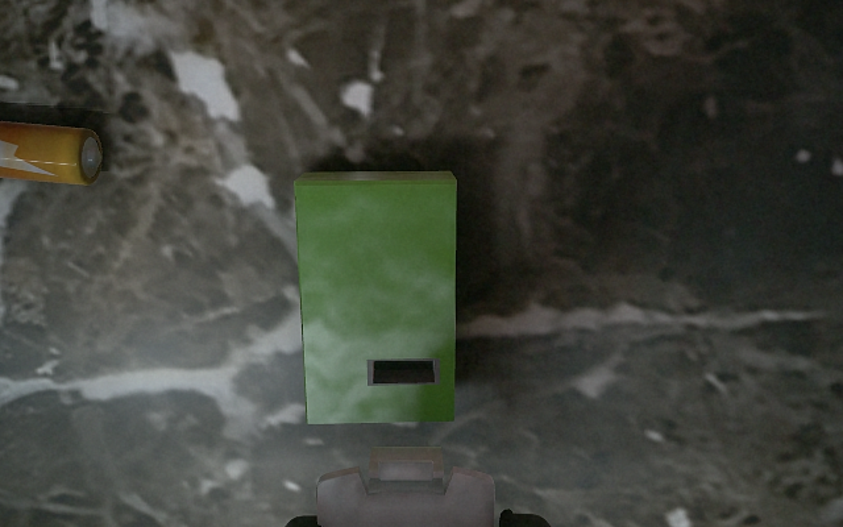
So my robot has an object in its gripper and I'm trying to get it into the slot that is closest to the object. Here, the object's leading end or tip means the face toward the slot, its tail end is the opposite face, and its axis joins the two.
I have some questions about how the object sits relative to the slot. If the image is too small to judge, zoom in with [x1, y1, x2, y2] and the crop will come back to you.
[260, 317, 470, 527]
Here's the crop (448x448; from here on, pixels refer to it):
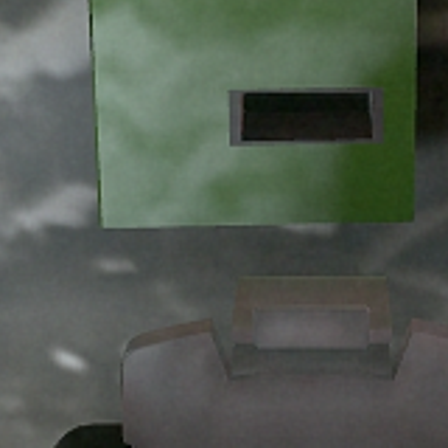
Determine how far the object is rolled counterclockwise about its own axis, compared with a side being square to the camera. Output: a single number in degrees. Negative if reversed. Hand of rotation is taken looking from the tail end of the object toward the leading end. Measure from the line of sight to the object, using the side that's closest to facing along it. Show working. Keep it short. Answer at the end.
Across its leading end, its midline runs from [238, 283] to [385, 283]
Square to the camera, that would run from [238, 283] to [385, 284]
So it's rolled about 0°
So: 0
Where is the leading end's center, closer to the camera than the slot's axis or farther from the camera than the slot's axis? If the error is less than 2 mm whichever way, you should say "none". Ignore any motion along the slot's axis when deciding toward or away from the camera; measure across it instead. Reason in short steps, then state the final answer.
Leading end at [312, 283], slot at [306, 116]
Gap along the axis ≈ 23.0 mm
Pushed straight in, it lands at [310, 147]
Its miss has a component of 30.5 px farther from the camera
Scale that way ≈ 10.73 px/mm
Offset = 30.5 / 10.73 = 2.8 mm
So: farther
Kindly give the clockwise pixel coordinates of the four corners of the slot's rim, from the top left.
[240, 93], [372, 91], [372, 139], [241, 141]
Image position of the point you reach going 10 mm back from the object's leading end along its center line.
[311, 361]
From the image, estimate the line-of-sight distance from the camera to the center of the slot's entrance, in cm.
12.4 cm
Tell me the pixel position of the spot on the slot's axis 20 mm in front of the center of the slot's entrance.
[307, 227]
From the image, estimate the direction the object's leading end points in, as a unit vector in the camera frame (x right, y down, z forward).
[-0.02, -0.23, 0.97]
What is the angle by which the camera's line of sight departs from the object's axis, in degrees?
29°
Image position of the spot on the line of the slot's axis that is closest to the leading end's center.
[308, 247]
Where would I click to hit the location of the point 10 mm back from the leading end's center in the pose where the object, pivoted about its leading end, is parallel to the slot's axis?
[313, 364]
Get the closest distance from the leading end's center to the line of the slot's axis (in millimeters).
2.9 mm
